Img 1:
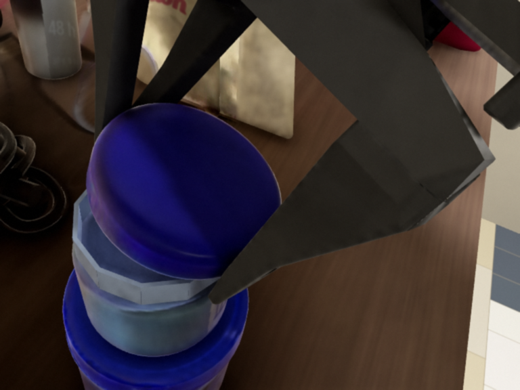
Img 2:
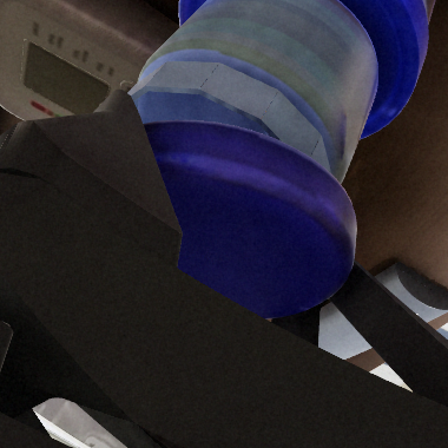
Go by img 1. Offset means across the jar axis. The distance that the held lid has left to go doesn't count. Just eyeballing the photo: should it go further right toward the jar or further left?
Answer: It should go further left.

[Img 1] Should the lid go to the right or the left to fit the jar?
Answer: It should go to the left.

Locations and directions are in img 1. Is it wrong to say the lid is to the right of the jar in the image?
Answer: No

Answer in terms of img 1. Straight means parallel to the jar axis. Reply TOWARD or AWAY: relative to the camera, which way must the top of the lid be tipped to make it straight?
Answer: AWAY

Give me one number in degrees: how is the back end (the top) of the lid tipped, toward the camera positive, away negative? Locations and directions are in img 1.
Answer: +4°

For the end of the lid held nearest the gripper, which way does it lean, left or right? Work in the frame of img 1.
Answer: right
